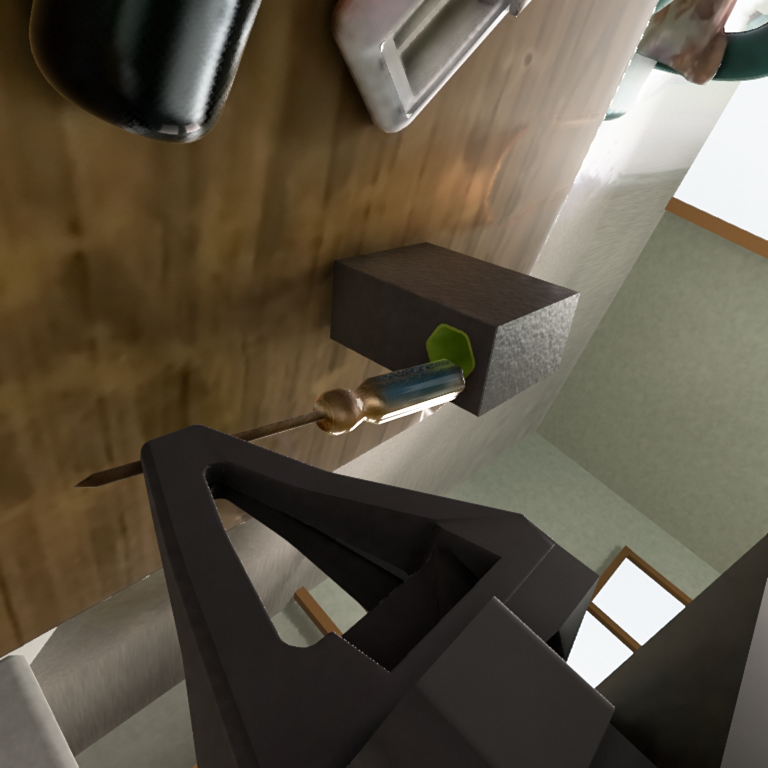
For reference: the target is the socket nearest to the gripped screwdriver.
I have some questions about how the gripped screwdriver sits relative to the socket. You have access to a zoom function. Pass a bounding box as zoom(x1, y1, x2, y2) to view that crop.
zoom(340, 250, 540, 450)
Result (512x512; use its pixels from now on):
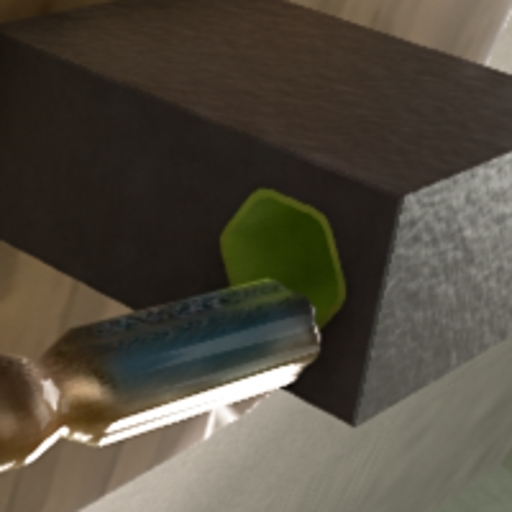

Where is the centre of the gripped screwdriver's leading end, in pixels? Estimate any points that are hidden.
(293,326)

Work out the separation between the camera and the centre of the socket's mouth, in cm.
18.7 cm

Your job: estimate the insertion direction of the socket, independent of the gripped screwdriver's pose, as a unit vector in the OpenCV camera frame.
[0.69, -0.30, 0.66]

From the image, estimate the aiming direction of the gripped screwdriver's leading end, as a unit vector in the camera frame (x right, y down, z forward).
[0.72, -0.19, 0.67]

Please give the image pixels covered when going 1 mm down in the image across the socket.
7.6

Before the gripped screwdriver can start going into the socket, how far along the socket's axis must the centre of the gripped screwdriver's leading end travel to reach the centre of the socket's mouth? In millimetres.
2.0 mm

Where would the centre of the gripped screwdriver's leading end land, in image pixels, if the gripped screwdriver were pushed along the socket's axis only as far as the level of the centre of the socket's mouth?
(301,321)

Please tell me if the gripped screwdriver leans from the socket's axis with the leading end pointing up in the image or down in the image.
down

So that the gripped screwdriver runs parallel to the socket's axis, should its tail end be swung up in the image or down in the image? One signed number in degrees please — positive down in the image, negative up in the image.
+6

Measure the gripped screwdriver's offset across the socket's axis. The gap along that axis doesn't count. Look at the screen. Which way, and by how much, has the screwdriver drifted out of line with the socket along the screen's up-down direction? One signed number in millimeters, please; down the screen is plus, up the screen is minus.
+7.7 mm

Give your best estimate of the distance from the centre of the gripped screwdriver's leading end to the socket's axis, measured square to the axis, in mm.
7.8

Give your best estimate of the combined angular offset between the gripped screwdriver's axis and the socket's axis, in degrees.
6
